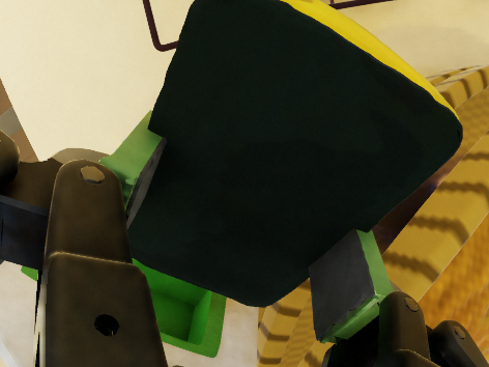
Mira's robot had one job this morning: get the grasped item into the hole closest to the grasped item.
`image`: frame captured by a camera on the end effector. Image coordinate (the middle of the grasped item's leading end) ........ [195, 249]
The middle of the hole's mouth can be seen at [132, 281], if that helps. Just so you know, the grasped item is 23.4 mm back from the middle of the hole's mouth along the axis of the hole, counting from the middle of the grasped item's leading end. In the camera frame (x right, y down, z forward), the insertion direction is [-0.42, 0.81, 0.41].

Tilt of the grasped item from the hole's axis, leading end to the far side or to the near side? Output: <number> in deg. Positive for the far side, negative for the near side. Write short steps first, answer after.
If it were straight, the grasped item would be seen about 47° from end-on
It's seen about 35° from end-on
Its rear end leans 47 - 35 = 12° to the near side, so its leading end points to the far side
Answer: +12
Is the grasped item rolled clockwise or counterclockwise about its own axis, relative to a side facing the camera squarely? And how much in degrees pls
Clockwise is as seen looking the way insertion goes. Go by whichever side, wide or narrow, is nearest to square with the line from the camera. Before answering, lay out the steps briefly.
Across its leading end, its midline runs from [125, 218] to [261, 275]
Square to the camera, that would run from [137, 203] to [256, 293]
So it's rolled about 17° counterclockwise
Answer: counterclockwise, 17 degrees
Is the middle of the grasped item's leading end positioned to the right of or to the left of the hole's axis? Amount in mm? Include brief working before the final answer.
Leading end at [195, 249], hole at [132, 281]
Gap along the axis ≈ 23.4 mm
Pushed straight in, it lands at [177, 279]
Its miss has a component of 38.5 px right
Scale that way ≈ 2.15 px/mm
Offset = 38.5 / 2.15 = 17.9 mm
Answer: right, 17.9 mm
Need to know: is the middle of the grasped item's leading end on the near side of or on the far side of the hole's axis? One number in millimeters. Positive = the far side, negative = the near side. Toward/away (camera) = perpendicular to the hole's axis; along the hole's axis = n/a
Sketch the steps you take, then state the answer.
Leading end at [195, 249], hole at [132, 281]
Gap along the axis ≈ 23.4 mm
Pushed straight in, it lands at [177, 279]
Its miss has a component of 23.5 px to the far side
Scale that way ≈ 1.62 px/mm
Offset = 23.5 / 1.62 = 14.5 mm
Answer: +14.5
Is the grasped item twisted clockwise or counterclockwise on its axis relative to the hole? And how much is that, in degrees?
counterclockwise, 1 degree
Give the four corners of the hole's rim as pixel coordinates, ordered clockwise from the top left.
[76, 219], [213, 281], [202, 347], [37, 273]
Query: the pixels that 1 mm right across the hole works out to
2.2
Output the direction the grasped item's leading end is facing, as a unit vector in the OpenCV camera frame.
[-0.40, 0.70, 0.58]
